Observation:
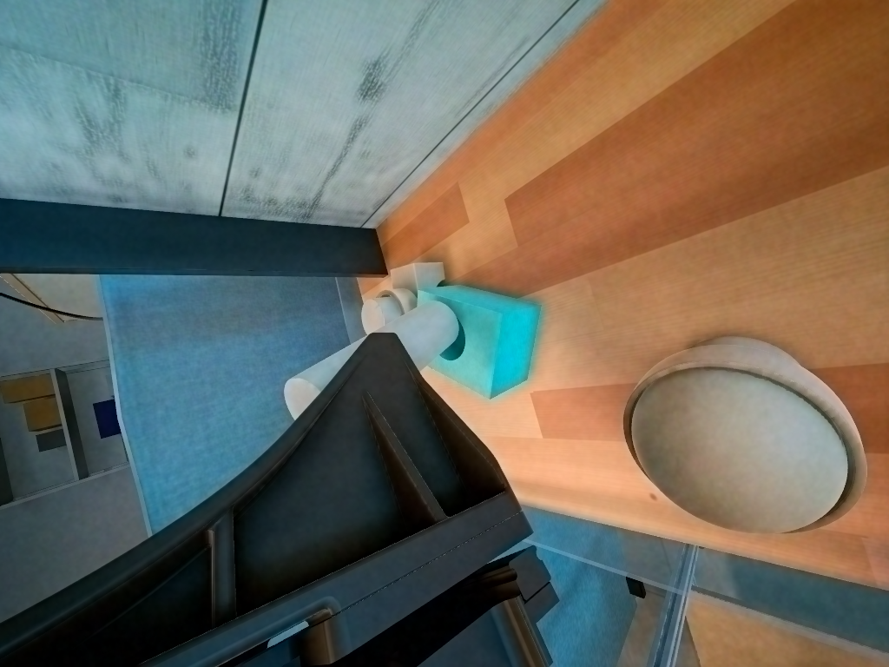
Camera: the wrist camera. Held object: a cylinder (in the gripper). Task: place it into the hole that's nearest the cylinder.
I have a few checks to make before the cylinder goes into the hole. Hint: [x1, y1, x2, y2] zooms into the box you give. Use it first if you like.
[360, 250, 500, 390]
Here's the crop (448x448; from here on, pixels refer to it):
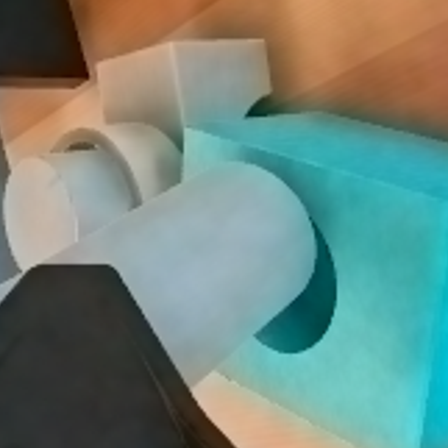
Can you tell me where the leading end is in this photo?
(246, 236)
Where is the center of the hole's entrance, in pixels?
(277, 276)
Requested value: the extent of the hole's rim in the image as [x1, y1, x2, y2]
[224, 198, 336, 353]
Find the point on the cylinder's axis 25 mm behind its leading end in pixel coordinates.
(169, 291)
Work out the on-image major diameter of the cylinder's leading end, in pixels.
157 px
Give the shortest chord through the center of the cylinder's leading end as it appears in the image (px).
123 px
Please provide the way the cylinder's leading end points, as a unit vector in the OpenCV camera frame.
[0.48, -0.38, 0.79]
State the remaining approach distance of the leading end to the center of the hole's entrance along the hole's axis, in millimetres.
5.1 mm
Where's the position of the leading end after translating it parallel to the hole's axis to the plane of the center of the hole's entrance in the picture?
(266, 232)
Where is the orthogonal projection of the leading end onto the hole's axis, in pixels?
(257, 281)
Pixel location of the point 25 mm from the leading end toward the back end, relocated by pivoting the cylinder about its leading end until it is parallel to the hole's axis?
(137, 259)
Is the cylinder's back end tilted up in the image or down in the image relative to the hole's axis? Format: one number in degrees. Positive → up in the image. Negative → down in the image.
-15
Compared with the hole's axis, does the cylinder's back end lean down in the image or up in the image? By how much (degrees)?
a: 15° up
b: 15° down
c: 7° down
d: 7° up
b
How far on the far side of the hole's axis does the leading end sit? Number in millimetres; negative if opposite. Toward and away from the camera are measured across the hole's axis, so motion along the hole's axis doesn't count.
0.2
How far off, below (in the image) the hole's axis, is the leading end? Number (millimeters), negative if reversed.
-8.5
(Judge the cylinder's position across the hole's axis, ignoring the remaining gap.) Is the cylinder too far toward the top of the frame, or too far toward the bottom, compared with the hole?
Too far toward the top
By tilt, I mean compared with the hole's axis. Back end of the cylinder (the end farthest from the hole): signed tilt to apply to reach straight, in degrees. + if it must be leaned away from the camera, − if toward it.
12°
